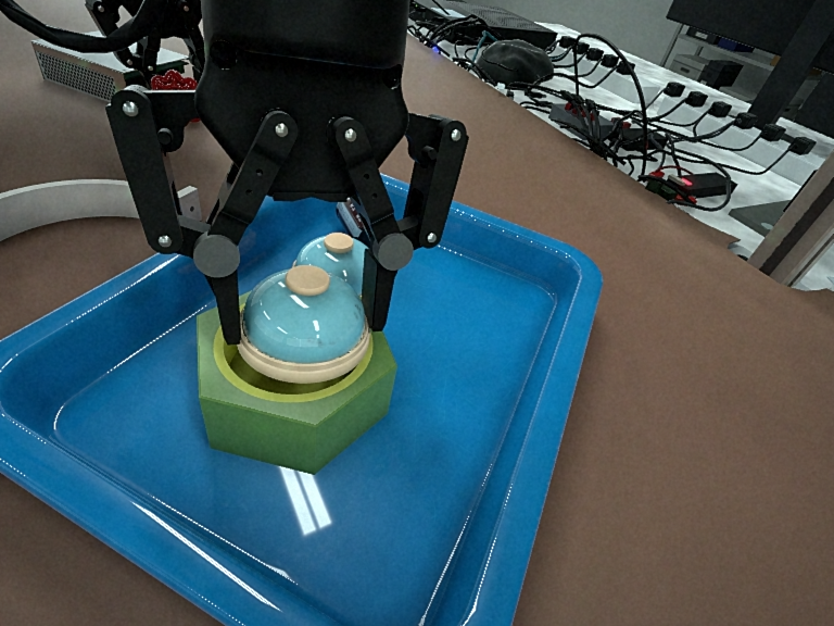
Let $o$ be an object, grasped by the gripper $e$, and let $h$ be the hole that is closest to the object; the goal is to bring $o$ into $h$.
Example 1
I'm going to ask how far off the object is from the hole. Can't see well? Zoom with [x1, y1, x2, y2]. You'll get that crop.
[140, 140, 470, 470]
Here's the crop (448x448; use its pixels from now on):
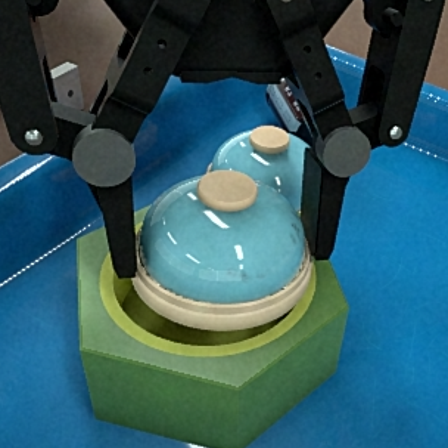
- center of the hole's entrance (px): x=212, y=271
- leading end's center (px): x=223, y=268
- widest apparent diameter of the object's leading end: 178 px
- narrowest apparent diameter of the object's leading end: 117 px
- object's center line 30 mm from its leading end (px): x=226, y=205
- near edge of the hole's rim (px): x=211, y=346
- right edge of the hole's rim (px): x=304, y=270
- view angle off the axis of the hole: 44 deg
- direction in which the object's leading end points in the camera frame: [-0.19, 0.78, 0.60]
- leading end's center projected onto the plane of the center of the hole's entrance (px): x=223, y=272
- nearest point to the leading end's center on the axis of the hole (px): x=212, y=267
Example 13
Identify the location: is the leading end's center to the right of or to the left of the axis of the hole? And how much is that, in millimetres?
right, 4.2 mm
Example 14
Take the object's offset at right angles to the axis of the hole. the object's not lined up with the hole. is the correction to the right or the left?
to the left
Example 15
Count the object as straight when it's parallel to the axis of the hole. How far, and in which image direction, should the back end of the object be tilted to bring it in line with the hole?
2° to the left
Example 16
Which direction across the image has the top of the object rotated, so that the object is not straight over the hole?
Right
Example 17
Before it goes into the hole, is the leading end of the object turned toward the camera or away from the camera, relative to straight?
toward
